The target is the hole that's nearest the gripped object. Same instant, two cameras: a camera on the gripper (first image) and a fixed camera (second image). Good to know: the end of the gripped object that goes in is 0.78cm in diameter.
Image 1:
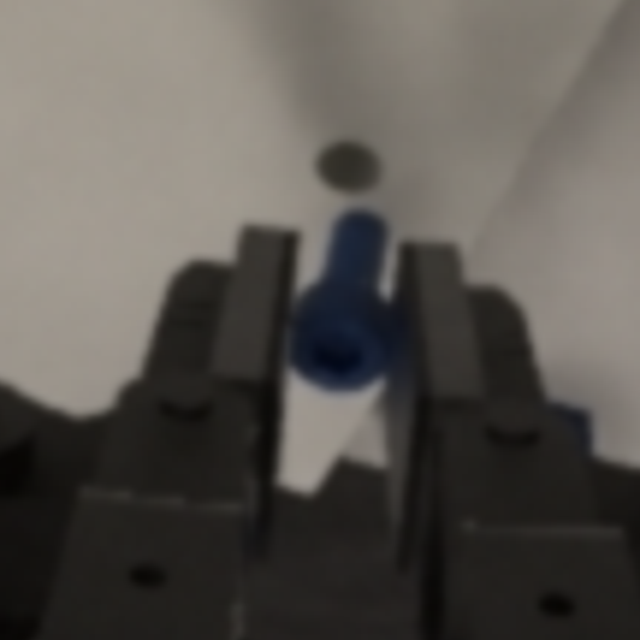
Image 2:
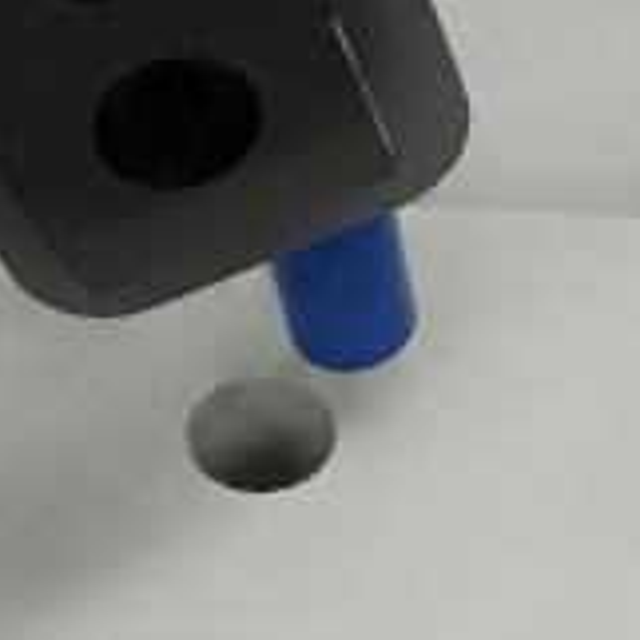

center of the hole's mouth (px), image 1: [349, 169]
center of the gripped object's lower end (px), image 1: [361, 231]
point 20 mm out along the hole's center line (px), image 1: [331, 275]
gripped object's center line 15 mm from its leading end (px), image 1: [348, 297]
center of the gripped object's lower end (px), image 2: [354, 325]
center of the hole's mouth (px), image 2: [261, 430]
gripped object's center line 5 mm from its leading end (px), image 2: [341, 272]
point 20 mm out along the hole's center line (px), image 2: [254, 192]
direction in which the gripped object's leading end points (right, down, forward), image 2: [0.12, 0.63, 0.77]
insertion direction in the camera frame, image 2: [-0.05, 0.69, 0.73]
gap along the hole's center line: 5.3 mm
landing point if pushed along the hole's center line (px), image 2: [352, 381]
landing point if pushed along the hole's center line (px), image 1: [365, 205]

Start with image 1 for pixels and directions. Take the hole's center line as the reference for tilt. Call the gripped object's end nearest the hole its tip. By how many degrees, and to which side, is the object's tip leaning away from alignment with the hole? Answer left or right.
2 degrees, right

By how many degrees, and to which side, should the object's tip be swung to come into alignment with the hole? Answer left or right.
2 degrees, left

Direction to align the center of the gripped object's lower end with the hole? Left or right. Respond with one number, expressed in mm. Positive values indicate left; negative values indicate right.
2.8

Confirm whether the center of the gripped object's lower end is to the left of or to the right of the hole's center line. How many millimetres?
2.8 mm right

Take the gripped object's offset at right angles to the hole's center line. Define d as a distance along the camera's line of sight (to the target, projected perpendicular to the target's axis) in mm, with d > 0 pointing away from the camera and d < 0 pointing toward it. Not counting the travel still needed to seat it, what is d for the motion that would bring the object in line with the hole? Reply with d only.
-6.2

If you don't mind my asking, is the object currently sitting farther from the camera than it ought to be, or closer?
farther

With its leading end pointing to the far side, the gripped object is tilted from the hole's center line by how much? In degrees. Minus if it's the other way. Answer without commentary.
11

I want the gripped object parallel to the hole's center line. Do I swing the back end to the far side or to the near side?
far side

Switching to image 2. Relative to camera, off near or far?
Far

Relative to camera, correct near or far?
Near

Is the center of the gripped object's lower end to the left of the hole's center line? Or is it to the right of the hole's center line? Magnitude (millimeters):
5.6 mm right

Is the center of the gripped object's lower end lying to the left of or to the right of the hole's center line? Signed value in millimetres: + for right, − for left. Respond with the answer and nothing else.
5.6
